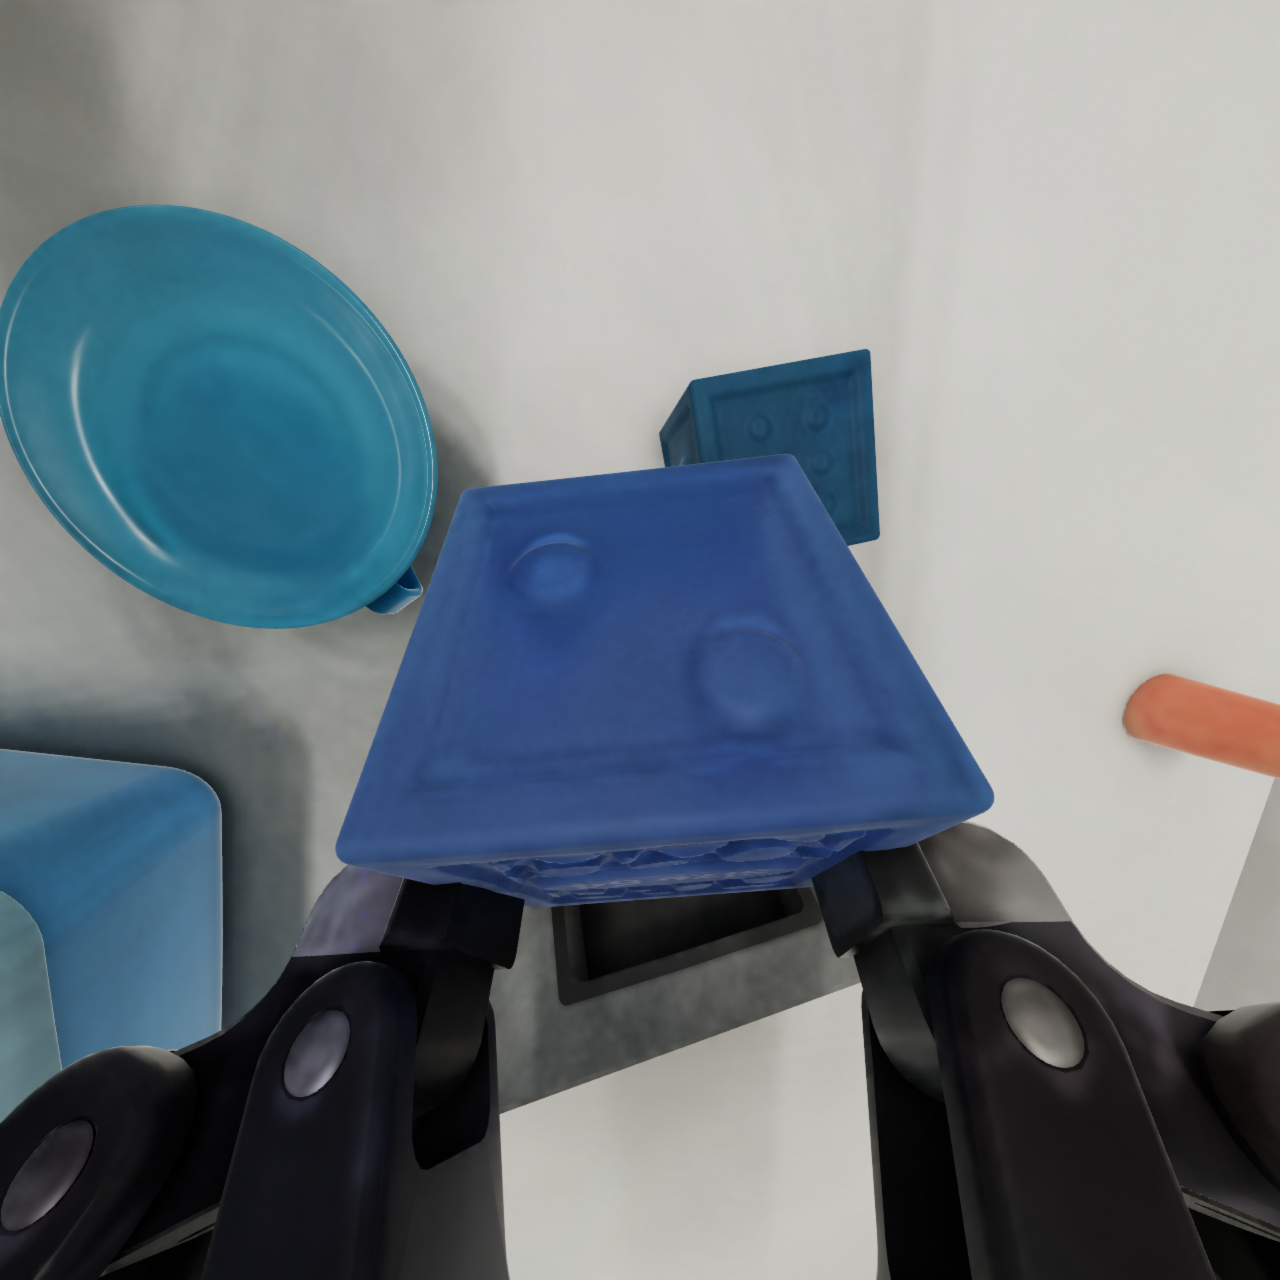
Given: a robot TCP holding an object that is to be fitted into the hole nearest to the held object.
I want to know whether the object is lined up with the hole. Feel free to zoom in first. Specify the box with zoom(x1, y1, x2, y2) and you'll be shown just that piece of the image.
zoom(310, 500, 1000, 1190)
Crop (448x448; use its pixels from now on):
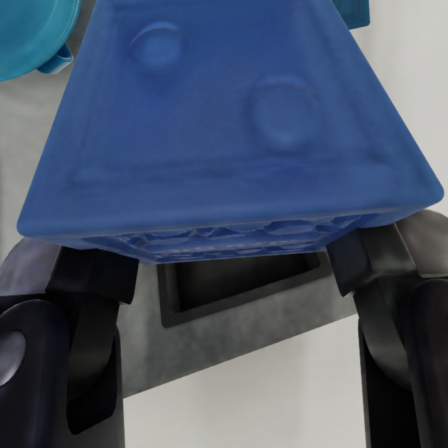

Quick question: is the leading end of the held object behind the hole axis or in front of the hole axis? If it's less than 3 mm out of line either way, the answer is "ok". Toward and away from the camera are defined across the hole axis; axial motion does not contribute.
behind

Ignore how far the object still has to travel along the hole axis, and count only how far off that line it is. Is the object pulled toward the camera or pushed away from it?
pushed

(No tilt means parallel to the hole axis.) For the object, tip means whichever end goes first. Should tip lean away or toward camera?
toward

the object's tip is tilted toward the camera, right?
no

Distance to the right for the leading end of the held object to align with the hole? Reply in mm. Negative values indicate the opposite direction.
-3.0

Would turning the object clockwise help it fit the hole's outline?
No.

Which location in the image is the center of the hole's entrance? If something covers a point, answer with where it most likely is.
(226, 210)

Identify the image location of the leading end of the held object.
(226, 166)

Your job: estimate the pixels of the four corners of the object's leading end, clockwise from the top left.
(154, 109), (285, 95), (331, 250), (141, 268)

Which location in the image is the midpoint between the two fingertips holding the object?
(221, 118)

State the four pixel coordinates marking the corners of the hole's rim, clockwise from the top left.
(154, 169), (263, 138), (322, 266), (170, 318)

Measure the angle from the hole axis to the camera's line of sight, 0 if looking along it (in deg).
19

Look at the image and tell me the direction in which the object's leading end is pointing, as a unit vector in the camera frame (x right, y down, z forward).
[0.08, 0.61, 0.79]

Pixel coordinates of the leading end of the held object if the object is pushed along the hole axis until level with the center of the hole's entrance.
(231, 199)
